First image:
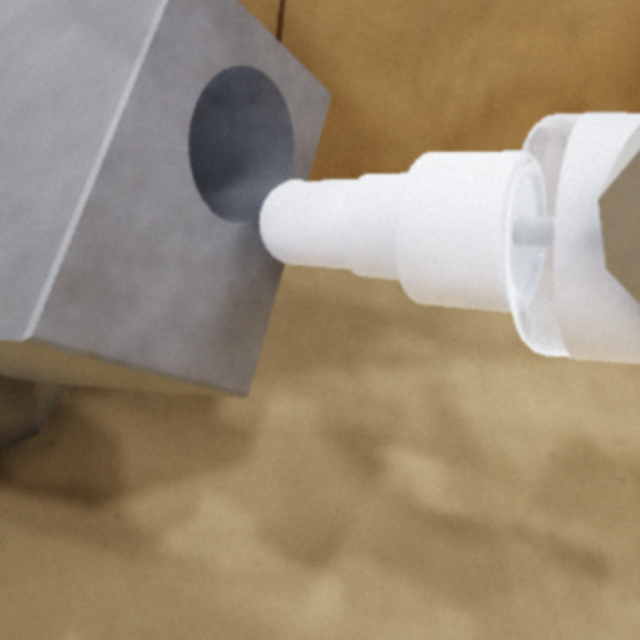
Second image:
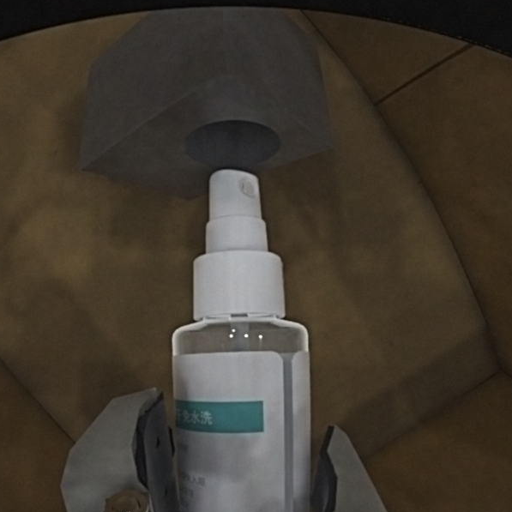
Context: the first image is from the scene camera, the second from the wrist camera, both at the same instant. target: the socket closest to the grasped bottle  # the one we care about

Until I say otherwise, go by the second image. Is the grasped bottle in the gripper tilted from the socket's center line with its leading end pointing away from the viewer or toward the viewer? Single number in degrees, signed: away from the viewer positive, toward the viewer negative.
-1
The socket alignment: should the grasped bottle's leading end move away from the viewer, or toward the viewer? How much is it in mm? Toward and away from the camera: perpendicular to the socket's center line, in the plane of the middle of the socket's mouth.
14.8 mm toward
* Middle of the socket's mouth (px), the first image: [246, 144]
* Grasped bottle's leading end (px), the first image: [284, 221]
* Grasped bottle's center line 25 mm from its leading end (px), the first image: [415, 226]
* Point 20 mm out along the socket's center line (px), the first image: [353, 145]
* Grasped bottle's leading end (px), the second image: [233, 177]
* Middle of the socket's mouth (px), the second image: [232, 145]
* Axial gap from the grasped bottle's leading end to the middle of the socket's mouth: 3.0 mm
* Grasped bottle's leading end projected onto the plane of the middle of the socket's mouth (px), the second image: [233, 169]
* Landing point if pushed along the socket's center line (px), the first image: [268, 220]
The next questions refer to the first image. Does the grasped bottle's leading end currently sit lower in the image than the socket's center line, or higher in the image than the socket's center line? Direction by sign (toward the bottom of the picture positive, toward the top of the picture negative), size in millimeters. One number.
13.2
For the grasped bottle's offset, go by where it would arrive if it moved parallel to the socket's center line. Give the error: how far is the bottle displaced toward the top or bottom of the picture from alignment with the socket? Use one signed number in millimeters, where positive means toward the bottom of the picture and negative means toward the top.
+13.2 mm
